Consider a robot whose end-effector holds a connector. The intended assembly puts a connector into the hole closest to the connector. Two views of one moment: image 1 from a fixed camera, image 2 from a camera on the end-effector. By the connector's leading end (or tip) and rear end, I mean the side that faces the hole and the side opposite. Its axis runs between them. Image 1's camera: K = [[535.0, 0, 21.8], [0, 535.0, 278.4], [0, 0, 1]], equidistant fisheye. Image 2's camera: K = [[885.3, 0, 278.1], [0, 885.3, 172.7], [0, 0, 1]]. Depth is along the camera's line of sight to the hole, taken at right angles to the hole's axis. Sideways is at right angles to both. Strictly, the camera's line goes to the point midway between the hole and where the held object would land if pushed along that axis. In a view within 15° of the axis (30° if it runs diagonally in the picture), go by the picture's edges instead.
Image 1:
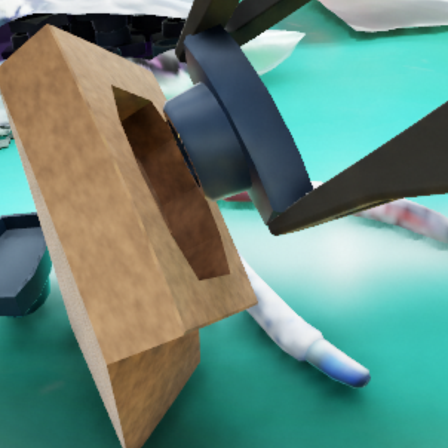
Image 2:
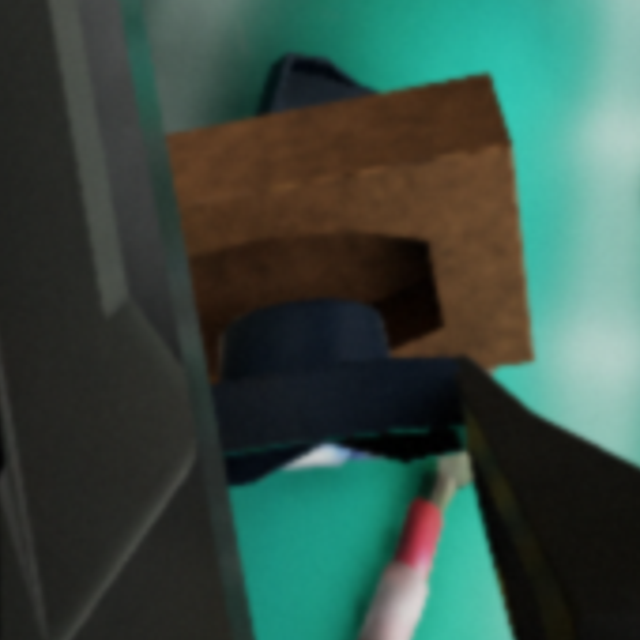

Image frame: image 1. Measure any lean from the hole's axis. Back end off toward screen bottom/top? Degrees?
Toward screen bottom, 6.3°

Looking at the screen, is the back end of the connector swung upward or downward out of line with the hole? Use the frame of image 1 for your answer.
downward

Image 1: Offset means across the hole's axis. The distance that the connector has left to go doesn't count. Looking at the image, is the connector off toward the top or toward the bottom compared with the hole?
It's off toward the top of the image.

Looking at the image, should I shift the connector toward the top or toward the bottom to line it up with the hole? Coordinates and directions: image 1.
Shift it toward the bottom of the image.

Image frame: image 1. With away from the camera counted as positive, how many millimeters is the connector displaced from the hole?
-2.4 mm

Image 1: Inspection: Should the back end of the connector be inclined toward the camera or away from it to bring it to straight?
The back end should be inclined 22.8° toward the camera.
